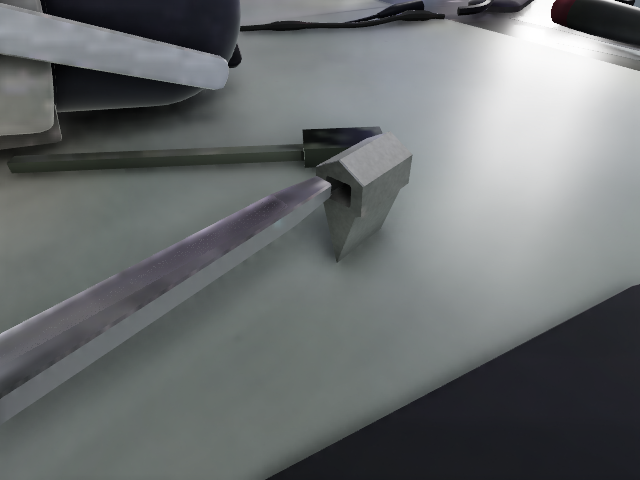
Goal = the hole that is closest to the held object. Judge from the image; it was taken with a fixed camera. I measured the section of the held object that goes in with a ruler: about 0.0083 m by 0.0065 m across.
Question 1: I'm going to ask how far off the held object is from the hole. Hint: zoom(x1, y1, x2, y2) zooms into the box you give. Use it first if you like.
zoom(250, 130, 370, 250)
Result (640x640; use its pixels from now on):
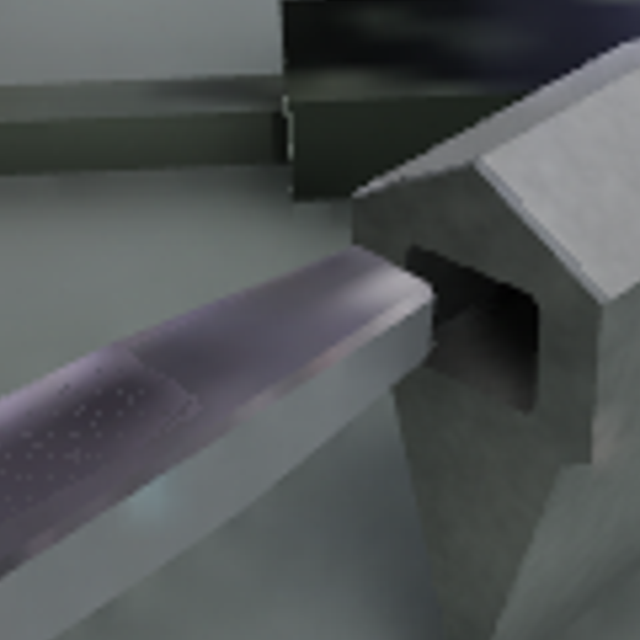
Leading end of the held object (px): (389, 301)
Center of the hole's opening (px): (470, 328)
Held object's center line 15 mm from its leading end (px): (182, 424)
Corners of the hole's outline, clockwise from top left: (405, 239), (540, 298), (535, 418), (405, 356)
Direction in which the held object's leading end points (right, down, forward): [0.67, -0.47, 0.58]
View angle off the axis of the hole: 49°
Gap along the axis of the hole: 4.9 mm
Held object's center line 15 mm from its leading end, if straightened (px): (183, 425)
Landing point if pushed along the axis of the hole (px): (449, 265)
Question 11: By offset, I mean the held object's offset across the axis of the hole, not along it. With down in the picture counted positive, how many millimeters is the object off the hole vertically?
-3.4 mm
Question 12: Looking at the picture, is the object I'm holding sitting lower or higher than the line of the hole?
higher
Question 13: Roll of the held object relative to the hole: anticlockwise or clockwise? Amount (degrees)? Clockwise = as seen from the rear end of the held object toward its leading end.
7° clockwise
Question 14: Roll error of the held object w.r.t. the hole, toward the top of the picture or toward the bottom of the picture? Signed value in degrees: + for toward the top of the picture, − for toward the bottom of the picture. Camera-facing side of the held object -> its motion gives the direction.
-7
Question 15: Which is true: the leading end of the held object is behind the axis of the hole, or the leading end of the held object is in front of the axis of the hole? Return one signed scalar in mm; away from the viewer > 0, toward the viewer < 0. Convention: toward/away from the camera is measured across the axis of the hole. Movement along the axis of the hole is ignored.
-1.2
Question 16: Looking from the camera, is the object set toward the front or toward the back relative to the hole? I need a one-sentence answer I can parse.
It is set toward the front.
